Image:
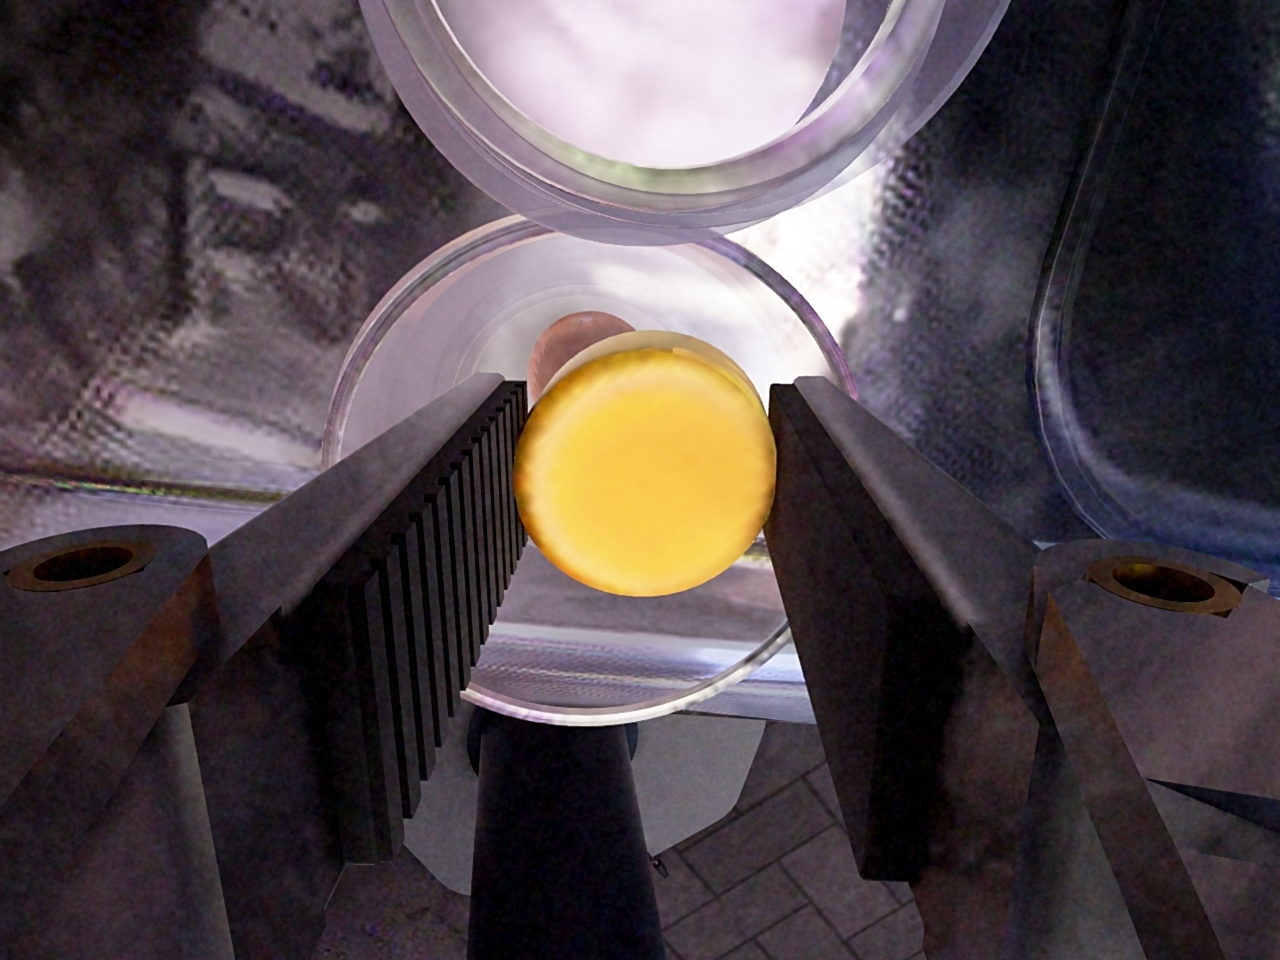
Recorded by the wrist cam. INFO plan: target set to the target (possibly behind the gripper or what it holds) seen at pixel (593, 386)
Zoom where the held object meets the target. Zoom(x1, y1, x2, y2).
zoom(480, 180, 840, 540)
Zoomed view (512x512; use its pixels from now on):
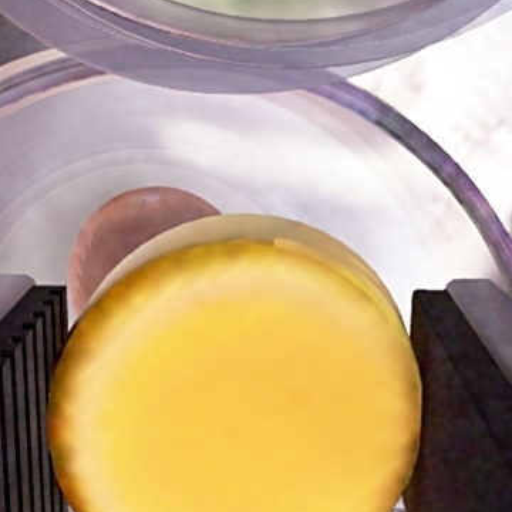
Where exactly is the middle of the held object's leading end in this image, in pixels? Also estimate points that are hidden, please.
[237, 380]
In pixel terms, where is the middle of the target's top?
[161, 293]
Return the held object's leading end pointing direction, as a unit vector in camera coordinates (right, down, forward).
[0.01, -0.34, 0.94]
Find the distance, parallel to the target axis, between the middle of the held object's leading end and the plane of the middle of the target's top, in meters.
Unclear when looking along the axis: roughly 0.0360 to 0.0530 m. A look from the side would help.
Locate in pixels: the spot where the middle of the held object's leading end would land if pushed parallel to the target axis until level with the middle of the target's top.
[187, 271]
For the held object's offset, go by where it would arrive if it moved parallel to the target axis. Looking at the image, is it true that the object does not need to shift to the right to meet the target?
Yes
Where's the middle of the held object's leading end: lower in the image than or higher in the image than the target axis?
Higher
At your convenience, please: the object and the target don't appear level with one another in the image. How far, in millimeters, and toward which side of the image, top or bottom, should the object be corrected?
Toward the bottom, 2.8 mm
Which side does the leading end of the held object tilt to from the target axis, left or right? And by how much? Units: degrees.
8 degrees right
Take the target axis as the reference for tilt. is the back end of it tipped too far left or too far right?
left
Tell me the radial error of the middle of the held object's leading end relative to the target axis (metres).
0.0044
